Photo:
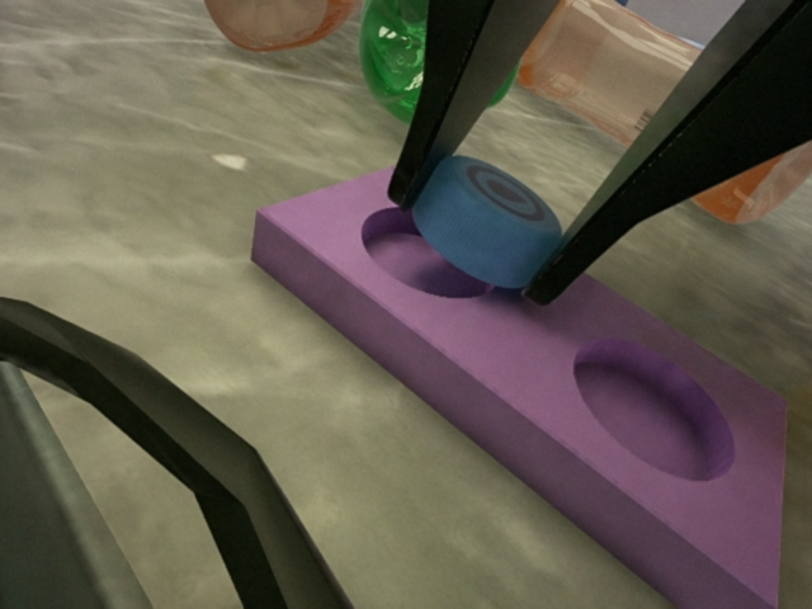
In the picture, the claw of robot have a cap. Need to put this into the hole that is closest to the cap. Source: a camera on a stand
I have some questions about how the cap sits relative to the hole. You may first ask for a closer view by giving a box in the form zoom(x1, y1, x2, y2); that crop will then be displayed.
zoom(210, 40, 590, 420)
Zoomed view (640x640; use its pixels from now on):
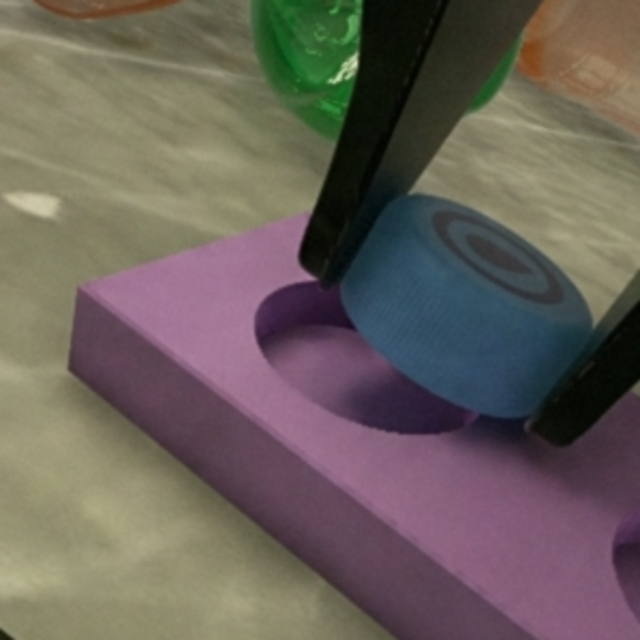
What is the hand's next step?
Tilt the cap's top 8° to the left and 5° toward the viewer, pivoting on its leading end. Move the cap 8.3 mm to the left and 4.1 mm toward the viewer. Then guide it straight in.
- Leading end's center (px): (443, 337)
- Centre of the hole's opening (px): (373, 350)
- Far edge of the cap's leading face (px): (456, 296)
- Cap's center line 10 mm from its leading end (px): (481, 280)
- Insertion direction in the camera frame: [-0.29, 0.72, 0.63]
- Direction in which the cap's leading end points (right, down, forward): [-0.45, 0.70, 0.56]
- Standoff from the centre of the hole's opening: 4.1 mm
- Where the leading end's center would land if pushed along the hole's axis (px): (432, 360)
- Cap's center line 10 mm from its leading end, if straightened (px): (471, 278)
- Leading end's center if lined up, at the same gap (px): (383, 327)
